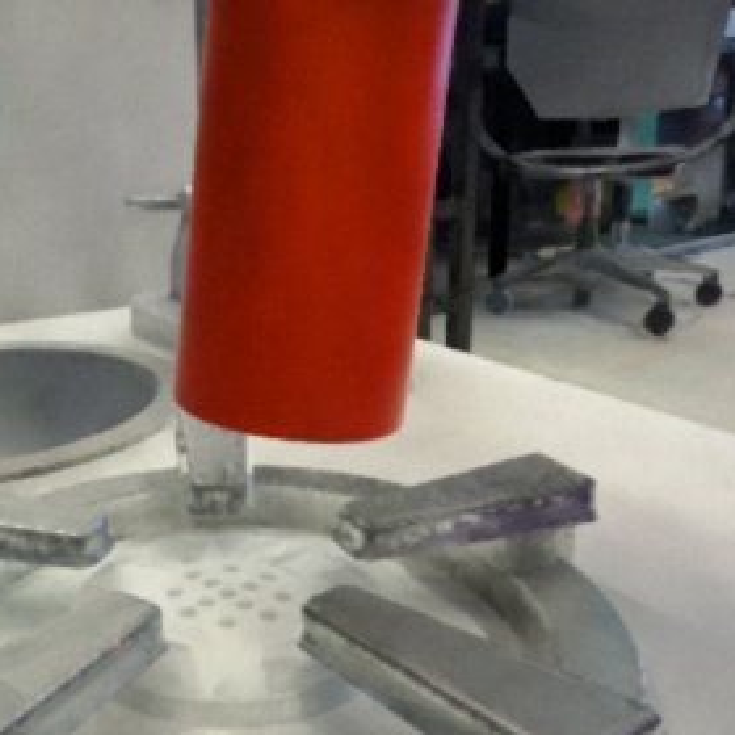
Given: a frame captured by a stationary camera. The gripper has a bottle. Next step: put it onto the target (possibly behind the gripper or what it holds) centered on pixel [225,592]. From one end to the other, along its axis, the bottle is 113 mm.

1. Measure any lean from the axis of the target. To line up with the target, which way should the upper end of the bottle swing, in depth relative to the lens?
Toward the lens

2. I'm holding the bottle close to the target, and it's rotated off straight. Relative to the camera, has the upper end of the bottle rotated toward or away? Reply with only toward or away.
away

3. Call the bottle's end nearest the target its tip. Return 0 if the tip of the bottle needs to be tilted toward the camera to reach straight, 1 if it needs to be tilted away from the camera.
1

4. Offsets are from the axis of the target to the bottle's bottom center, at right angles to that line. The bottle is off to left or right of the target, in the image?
Right

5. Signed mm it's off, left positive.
-10.8 mm

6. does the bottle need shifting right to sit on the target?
no

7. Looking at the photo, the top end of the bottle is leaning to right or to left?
right

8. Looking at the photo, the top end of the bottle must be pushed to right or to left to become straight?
left

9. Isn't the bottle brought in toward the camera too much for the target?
Yes
